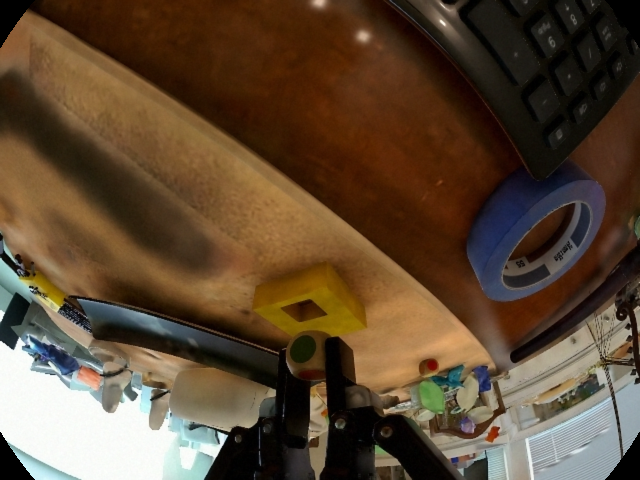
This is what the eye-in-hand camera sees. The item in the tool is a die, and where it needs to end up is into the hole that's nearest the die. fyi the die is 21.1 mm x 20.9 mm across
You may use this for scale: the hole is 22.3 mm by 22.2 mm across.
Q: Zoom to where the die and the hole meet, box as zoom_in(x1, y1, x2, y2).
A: zoom_in(220, 250, 400, 430)
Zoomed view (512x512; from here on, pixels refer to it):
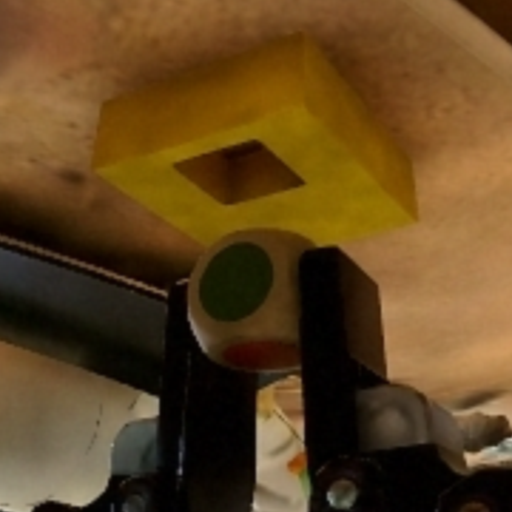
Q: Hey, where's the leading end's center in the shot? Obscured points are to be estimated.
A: (265, 252)
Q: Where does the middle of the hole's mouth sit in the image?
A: (239, 175)
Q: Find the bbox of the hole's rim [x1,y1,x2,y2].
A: [167, 137, 308, 206]
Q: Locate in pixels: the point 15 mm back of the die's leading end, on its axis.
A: (264, 324)
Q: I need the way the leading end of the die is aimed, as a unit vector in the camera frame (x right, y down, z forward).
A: [-0.01, -0.64, 0.76]
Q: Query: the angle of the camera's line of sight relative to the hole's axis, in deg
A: 60°
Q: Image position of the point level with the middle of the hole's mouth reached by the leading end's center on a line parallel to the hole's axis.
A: (266, 150)
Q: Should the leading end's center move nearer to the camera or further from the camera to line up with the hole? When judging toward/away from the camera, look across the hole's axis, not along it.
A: Further
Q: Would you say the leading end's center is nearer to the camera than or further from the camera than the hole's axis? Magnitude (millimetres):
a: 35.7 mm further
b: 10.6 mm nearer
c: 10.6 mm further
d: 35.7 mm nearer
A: b
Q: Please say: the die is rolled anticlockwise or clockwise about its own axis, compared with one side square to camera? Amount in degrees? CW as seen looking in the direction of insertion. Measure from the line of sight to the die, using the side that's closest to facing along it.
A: Anticlockwise, 29°
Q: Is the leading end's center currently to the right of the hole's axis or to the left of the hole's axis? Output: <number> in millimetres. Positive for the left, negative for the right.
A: -5.5
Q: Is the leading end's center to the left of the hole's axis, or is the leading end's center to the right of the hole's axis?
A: Right
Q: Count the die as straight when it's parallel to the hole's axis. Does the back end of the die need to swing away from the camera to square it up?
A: Yes
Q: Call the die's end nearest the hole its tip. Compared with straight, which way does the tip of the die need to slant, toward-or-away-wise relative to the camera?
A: Toward the camera
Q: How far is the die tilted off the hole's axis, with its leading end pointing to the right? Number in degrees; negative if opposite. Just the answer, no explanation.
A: 0
